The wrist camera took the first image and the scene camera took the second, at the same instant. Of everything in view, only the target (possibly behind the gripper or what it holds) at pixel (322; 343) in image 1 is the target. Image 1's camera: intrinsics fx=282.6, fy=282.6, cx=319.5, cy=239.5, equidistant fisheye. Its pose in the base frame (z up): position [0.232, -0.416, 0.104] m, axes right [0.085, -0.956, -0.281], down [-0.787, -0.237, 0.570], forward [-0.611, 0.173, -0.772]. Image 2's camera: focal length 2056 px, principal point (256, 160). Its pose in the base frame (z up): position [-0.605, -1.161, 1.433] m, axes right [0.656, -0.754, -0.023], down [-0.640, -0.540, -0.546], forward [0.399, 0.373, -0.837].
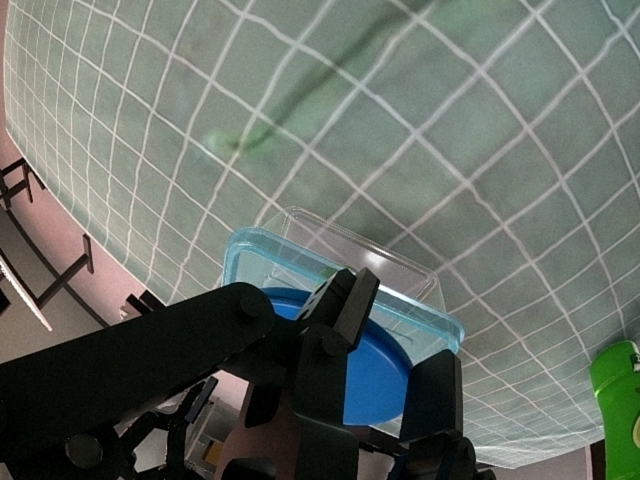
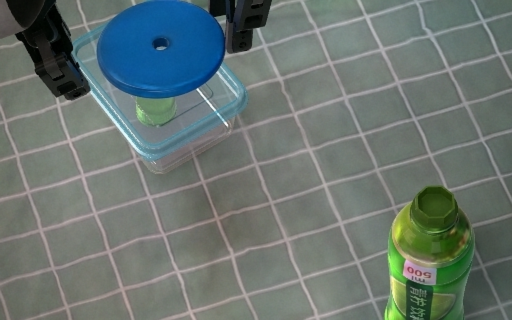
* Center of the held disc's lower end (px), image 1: (315, 363)
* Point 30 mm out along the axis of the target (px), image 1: (306, 386)
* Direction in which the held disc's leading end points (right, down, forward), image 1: [0.37, -0.49, 0.79]
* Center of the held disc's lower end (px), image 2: (161, 52)
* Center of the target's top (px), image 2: (156, 70)
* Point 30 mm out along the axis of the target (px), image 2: (153, 49)
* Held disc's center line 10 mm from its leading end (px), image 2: (160, 44)
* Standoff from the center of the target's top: 18.2 mm
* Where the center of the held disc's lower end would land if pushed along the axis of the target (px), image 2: (163, 65)
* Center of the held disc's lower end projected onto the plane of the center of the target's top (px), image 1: (324, 336)
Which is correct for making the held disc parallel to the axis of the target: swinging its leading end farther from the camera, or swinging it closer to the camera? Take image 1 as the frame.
Closer
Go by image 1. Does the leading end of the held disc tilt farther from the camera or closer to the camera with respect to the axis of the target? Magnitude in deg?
4° farther
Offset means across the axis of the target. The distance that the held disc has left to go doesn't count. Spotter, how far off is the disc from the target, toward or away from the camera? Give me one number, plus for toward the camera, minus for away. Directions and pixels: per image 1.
+8.1 mm
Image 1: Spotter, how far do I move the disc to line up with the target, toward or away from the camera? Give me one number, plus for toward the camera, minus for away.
-8.1 mm
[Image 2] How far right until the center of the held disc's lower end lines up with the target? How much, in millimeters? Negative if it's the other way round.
-6.4
